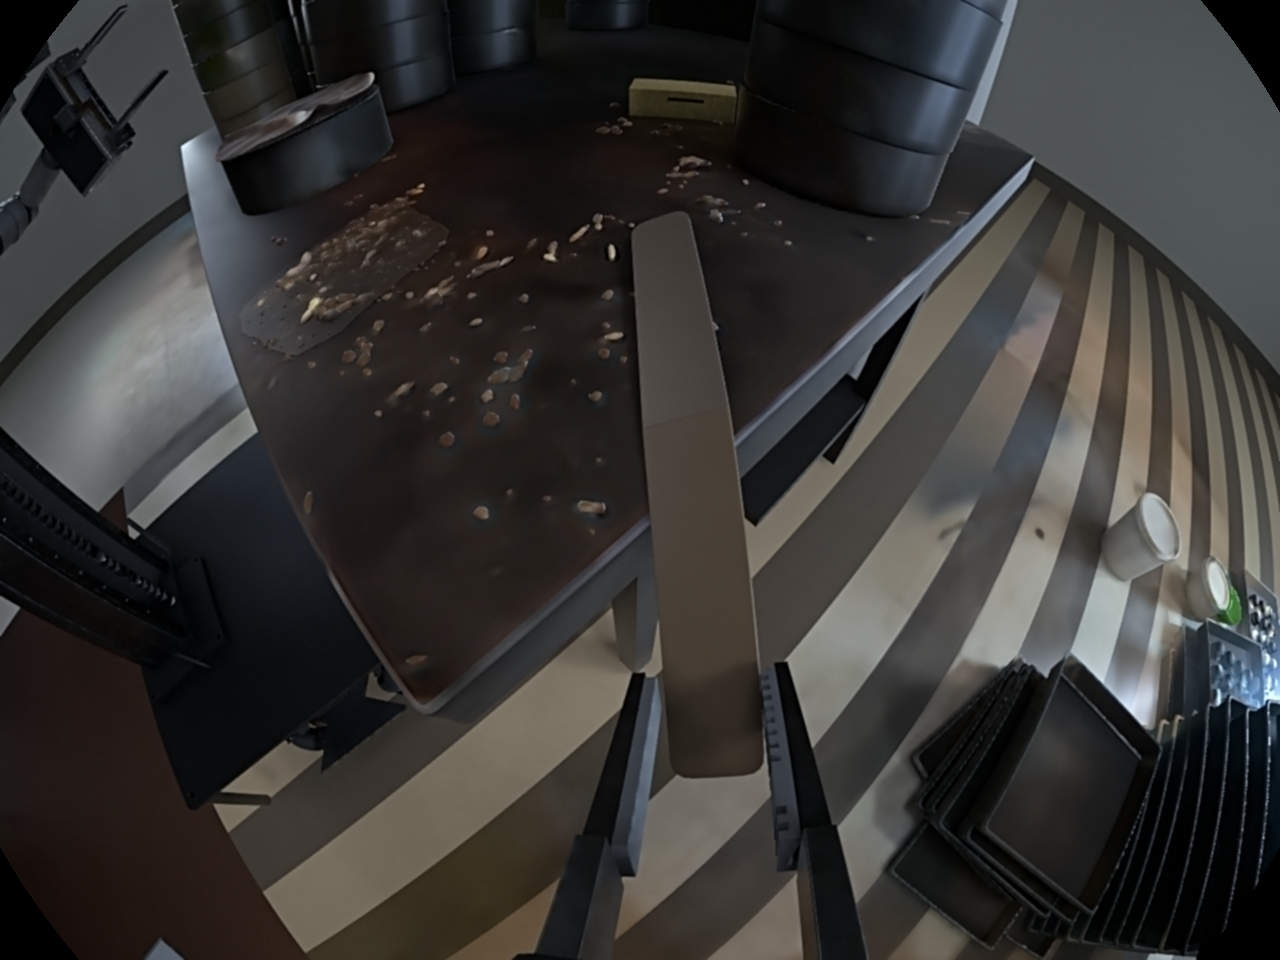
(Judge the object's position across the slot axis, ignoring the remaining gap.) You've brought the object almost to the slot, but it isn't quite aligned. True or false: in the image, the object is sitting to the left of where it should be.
True

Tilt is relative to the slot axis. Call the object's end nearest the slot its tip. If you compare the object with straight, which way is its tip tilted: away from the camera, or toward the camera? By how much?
Toward the camera, 4 degrees

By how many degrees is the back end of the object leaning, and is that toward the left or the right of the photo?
10°, toward the right.

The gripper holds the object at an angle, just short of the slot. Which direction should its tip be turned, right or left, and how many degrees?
Right, 10 degrees

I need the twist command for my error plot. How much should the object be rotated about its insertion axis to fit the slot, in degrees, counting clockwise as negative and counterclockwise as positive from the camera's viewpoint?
-23°

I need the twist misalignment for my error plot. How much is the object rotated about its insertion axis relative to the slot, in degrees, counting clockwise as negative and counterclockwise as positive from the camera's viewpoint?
23°

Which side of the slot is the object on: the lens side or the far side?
the lens side

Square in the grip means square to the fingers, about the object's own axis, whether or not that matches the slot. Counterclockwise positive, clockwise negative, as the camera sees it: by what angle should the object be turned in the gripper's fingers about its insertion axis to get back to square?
-12°

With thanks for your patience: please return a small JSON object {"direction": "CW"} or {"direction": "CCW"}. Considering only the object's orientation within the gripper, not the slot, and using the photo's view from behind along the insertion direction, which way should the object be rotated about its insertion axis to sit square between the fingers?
{"direction": "CW"}

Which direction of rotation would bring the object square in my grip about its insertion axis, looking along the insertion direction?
Clockwise
